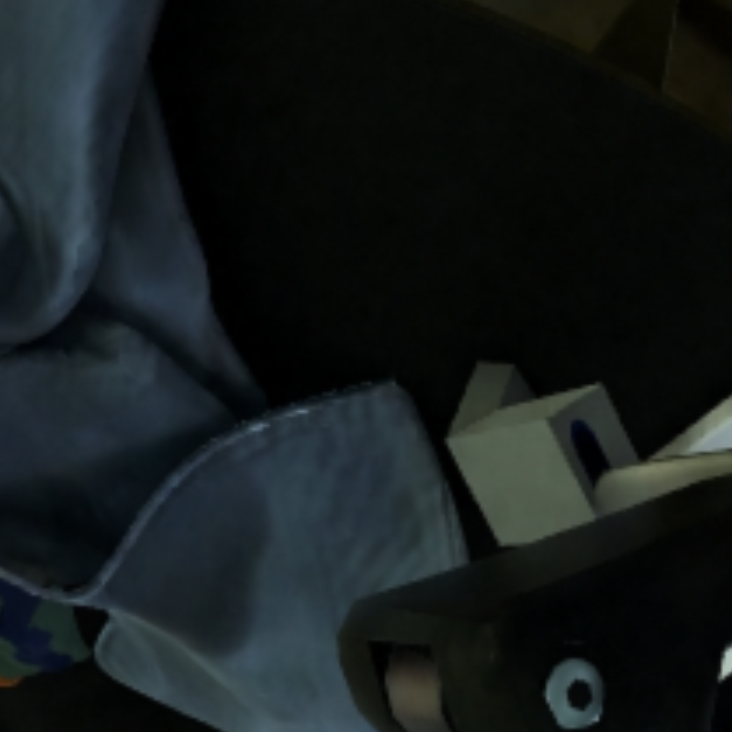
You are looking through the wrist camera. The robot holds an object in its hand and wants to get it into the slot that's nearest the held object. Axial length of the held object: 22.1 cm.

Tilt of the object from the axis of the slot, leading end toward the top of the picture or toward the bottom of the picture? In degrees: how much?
4 degrees down
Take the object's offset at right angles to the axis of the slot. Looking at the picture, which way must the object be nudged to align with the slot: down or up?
Up
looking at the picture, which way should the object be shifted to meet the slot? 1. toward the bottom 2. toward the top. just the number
2
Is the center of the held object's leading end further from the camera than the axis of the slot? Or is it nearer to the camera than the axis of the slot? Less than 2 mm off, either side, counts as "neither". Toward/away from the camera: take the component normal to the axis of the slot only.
Nearer
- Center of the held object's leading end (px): [602, 513]
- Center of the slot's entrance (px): [597, 467]
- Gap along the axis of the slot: 5 mm
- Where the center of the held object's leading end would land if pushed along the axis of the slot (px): [589, 514]
